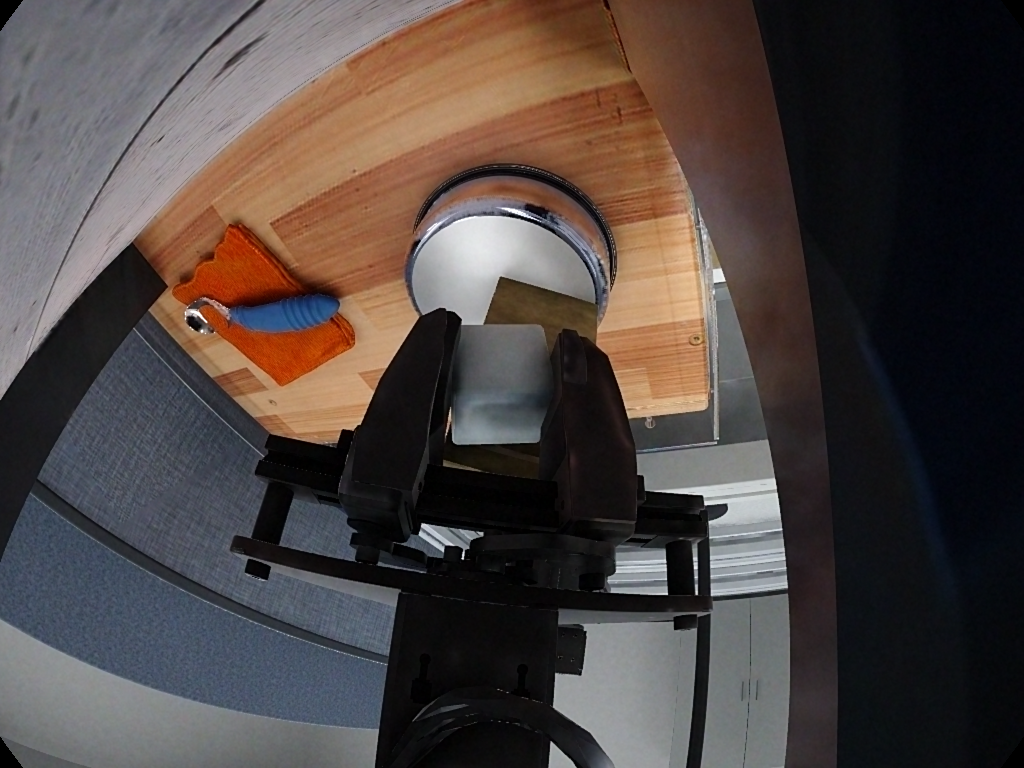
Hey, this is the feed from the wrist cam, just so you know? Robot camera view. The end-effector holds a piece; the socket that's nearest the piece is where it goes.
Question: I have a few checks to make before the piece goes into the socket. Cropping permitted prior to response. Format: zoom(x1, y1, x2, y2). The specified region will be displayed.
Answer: zoom(310, 250, 620, 560)
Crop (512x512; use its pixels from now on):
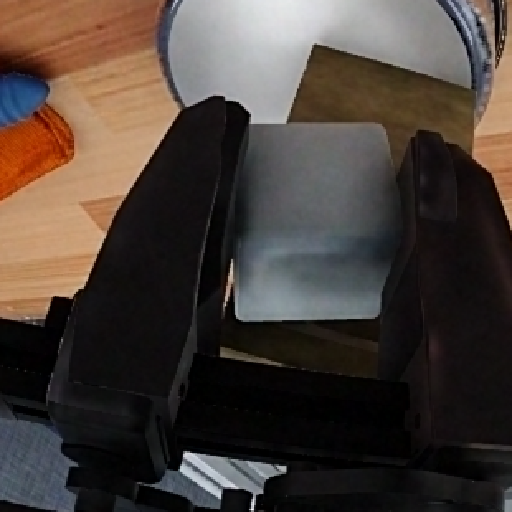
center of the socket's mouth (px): [354, 271]
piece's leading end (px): [301, 265]
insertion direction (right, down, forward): [-0.22, 0.60, 0.77]
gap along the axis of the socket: 2.2 mm
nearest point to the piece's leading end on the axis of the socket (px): [357, 264]
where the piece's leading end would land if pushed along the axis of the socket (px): [299, 272]
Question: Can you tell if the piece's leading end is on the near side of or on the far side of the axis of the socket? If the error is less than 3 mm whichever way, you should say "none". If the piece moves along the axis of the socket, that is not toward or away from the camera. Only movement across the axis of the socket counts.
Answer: near side
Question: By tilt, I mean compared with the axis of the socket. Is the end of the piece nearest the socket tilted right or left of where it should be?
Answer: right
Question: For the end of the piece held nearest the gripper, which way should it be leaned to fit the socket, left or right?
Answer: right
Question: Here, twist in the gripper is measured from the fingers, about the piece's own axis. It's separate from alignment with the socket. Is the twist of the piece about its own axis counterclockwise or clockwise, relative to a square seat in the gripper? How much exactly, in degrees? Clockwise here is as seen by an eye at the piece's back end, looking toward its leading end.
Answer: counterclockwise, 11°
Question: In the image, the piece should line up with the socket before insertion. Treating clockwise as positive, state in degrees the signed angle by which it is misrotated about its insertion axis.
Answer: -17°
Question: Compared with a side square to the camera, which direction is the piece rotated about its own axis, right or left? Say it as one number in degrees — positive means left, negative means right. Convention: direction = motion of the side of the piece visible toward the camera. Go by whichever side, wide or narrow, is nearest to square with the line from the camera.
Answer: -13
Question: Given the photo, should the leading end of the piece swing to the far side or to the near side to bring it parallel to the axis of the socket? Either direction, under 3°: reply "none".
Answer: none
